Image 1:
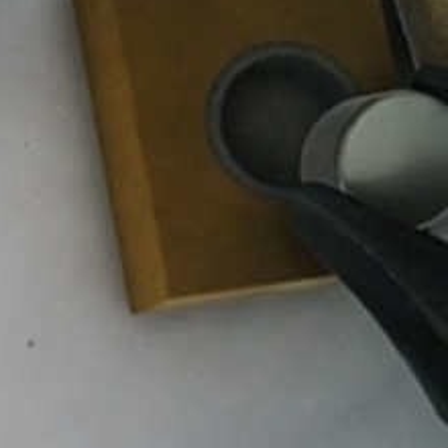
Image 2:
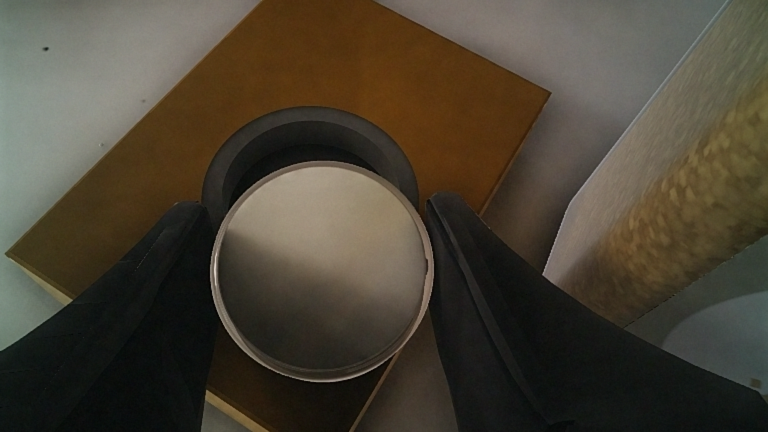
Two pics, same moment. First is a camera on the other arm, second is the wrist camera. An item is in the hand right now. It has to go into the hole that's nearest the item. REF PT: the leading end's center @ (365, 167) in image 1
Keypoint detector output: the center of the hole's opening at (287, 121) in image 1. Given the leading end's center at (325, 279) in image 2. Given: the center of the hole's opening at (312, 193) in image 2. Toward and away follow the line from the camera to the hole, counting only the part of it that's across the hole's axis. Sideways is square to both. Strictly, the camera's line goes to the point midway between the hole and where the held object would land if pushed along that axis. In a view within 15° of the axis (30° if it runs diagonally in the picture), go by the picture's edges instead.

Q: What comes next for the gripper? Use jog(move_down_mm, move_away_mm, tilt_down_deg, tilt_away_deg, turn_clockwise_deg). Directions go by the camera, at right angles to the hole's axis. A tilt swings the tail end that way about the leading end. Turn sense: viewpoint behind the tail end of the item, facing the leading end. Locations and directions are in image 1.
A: jog(-22.1, -8.2, -12, 0, 0)
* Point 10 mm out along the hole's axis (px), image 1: (305, 110)
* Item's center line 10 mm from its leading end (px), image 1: (388, 164)
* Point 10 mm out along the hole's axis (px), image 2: (312, 170)
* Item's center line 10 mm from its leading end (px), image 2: (324, 270)
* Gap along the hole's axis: 6.9 mm
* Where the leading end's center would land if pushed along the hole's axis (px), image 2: (325, 291)
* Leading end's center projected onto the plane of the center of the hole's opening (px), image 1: (351, 173)
